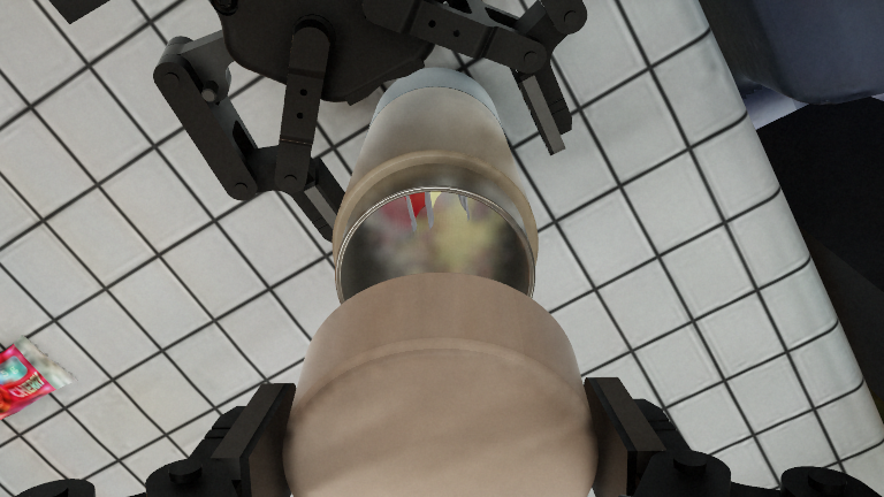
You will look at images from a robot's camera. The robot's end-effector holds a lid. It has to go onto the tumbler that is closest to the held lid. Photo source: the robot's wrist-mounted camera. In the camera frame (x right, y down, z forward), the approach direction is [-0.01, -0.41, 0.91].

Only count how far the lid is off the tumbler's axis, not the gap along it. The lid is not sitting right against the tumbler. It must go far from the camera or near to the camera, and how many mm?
Near to the camera, by 7.5 mm.

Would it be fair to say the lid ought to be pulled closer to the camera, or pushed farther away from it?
pulled

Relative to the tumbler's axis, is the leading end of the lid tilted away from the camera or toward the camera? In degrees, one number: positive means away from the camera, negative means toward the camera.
-6
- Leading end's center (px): [440, 387]
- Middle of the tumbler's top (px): [435, 280]
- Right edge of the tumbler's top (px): [536, 280]
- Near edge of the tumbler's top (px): [434, 184]
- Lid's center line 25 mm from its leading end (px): [440, 471]
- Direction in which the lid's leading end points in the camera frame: [0.00, -0.50, 0.87]
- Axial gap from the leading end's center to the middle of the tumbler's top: 40.0 mm
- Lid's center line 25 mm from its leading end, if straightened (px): [440, 461]
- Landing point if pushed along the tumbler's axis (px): [439, 304]
